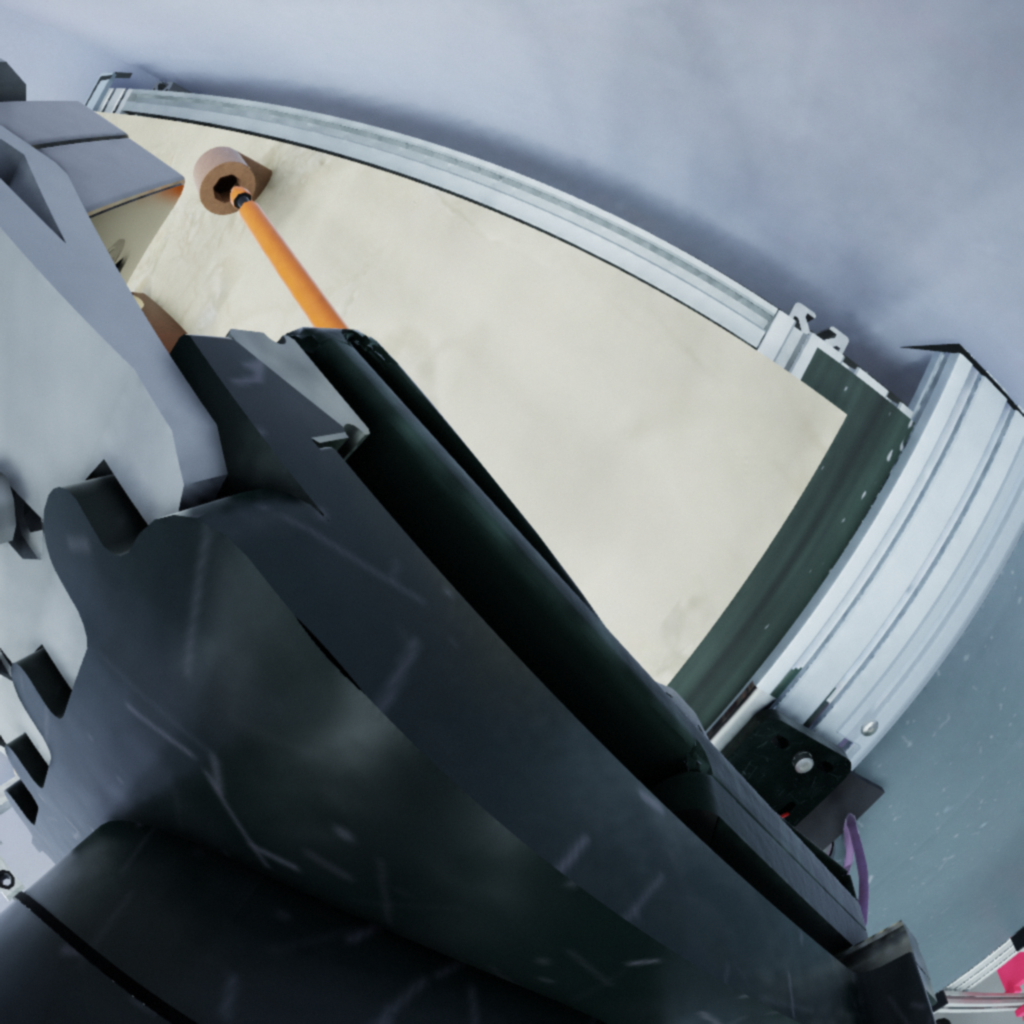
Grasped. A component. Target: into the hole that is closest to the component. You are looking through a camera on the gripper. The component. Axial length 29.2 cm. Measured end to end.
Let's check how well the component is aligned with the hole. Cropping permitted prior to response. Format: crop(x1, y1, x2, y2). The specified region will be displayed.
crop(190, 120, 290, 220)
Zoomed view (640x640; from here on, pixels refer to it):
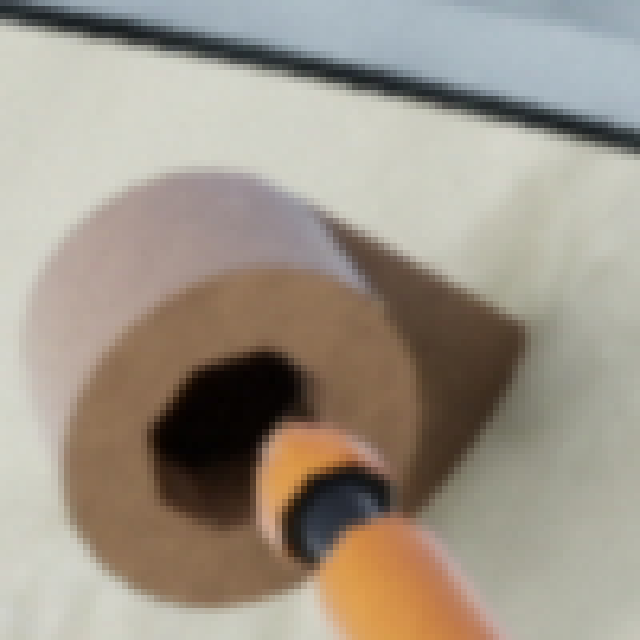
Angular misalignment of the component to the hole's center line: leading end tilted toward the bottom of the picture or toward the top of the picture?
Up
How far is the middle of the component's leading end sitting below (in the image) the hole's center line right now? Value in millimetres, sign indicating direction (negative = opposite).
-2.7
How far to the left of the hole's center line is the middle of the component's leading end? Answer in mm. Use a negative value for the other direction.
-2.5
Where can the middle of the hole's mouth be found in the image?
(242, 440)
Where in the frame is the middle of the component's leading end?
(287, 445)
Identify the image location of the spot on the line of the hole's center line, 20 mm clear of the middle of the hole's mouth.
(281, 514)
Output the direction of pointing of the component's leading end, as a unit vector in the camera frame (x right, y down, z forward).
[-0.60, -0.77, 0.22]
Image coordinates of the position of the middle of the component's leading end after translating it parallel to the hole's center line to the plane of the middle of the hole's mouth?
(261, 399)
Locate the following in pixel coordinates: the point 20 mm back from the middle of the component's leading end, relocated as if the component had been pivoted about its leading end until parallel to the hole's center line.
(331, 523)
